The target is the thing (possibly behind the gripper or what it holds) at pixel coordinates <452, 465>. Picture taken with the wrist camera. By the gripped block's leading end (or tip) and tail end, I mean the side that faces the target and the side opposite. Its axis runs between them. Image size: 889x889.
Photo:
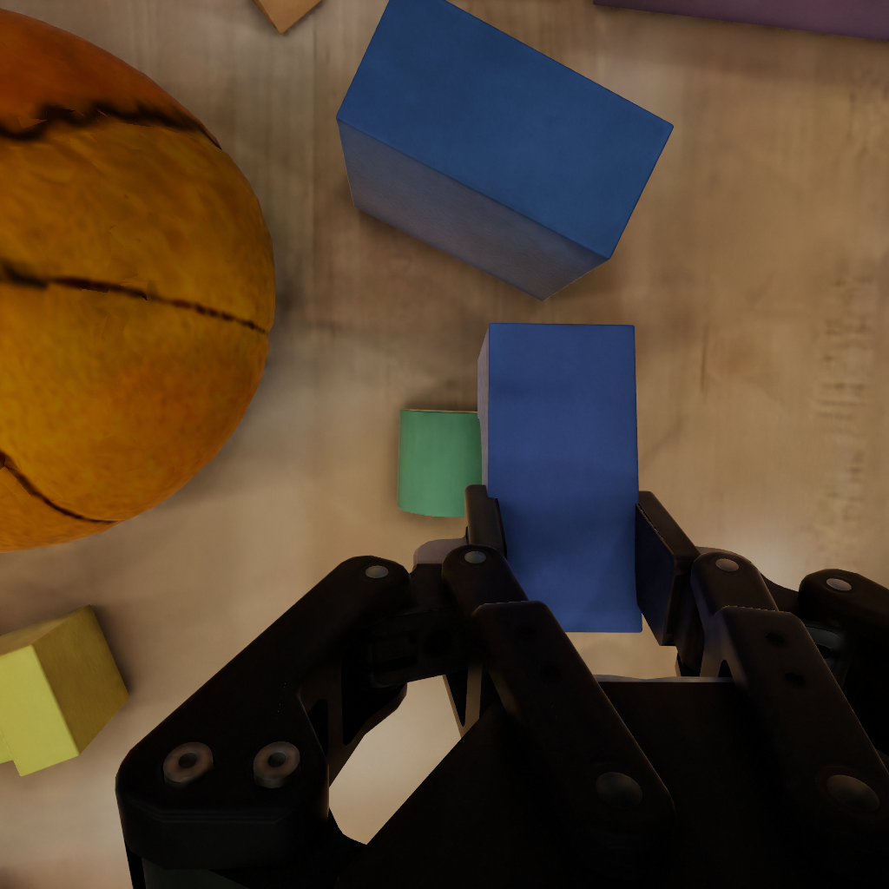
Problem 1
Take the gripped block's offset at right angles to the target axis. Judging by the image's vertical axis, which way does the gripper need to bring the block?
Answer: Up

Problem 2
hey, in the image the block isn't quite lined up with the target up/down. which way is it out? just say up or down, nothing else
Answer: down

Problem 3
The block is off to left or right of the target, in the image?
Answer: Right

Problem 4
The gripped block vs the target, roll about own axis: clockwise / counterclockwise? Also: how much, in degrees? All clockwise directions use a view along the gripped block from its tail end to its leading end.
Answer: 0°

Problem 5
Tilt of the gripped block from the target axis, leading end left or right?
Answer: Right

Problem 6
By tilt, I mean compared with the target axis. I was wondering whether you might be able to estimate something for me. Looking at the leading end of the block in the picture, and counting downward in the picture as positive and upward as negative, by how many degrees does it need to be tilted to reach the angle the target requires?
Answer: -11°

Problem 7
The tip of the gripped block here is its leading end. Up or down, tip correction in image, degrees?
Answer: Up 11°

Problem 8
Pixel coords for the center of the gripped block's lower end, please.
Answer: [537, 481]

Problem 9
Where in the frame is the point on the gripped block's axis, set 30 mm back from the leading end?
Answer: [557, 476]

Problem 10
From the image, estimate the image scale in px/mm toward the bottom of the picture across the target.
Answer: 3.0

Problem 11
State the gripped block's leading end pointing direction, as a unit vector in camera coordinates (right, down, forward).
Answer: [-0.03, 0.11, 0.99]

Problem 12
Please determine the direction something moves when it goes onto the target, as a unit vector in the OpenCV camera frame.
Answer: [-0.07, -0.08, 0.99]

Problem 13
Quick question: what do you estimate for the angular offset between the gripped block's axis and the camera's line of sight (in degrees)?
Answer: 10°

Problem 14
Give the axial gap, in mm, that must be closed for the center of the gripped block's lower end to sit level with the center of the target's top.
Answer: Unclear when looking along the axis: about 10 to 33 mm. A side view would settle it.

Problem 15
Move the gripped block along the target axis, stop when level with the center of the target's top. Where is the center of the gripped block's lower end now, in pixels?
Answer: [521, 471]
